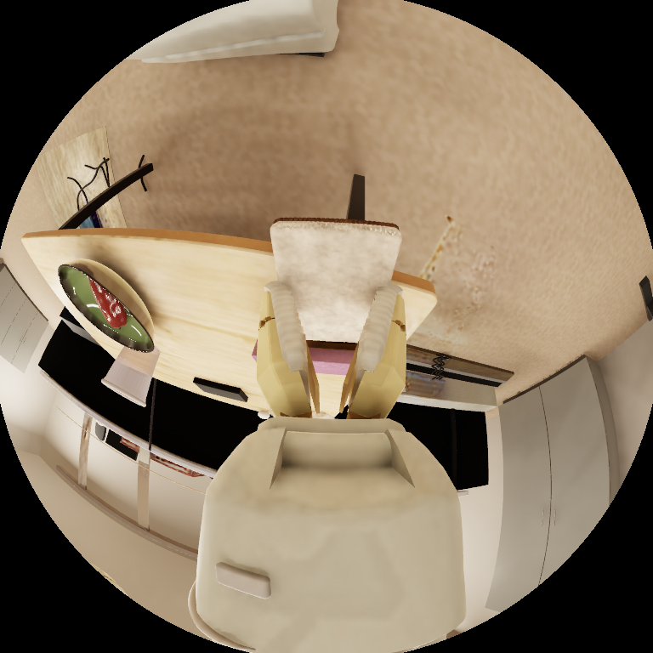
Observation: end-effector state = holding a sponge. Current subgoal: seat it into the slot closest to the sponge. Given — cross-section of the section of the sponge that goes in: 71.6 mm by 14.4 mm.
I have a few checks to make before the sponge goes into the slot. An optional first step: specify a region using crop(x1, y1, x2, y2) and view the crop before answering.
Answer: crop(220, 180, 420, 380)
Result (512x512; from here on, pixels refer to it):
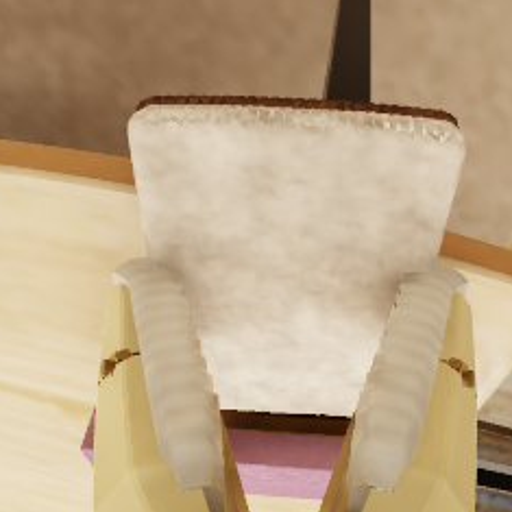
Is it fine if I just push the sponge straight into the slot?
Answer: Not yet. Tilt the sponge's tail end 7.3° left, pivoting on its leading end. Roll it 5.9° clockwise, as seen from its tail end. Then push it straight in.
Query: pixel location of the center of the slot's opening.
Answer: (285, 411)
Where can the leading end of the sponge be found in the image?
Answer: (283, 399)
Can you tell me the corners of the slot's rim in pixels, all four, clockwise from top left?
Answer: (189, 386), (393, 397), (392, 438), (179, 425)
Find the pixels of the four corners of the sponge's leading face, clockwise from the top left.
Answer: (184, 379), (383, 387), (386, 420), (179, 411)
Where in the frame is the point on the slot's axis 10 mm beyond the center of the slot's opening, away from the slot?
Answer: (282, 395)
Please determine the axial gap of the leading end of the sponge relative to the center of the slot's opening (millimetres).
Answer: 7.9 mm
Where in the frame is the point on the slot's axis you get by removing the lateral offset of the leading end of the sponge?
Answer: (283, 399)
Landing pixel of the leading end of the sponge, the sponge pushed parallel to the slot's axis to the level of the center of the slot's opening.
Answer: (285, 412)
